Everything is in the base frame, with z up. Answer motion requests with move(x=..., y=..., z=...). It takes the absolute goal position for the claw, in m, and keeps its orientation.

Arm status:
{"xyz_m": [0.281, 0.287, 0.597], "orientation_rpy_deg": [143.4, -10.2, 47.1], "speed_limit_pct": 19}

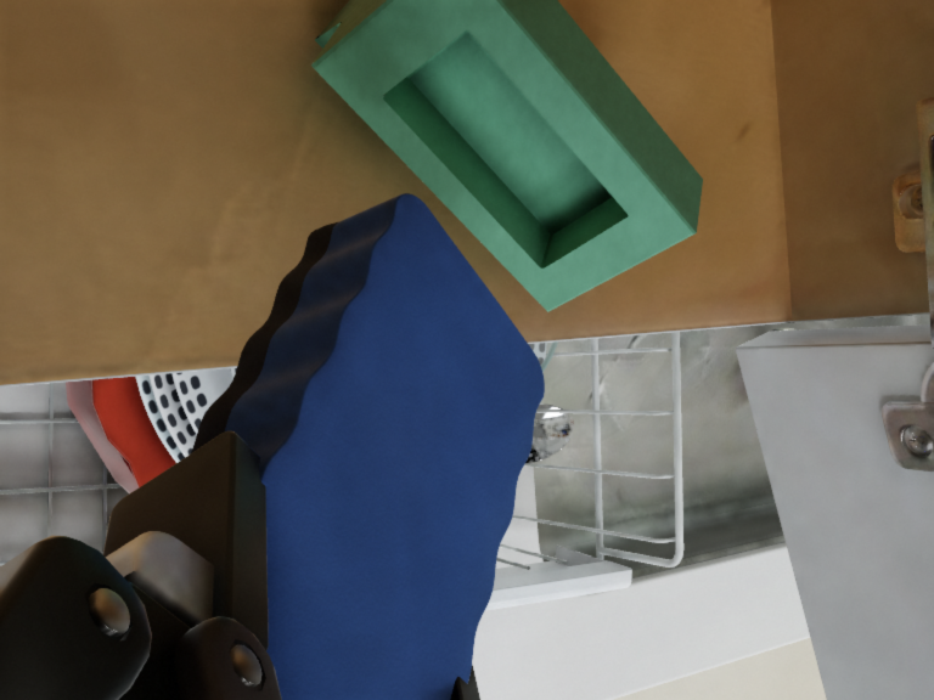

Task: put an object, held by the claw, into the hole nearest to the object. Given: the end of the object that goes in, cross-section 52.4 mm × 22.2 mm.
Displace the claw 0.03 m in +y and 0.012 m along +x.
move(x=0.293, y=0.317, z=0.597)
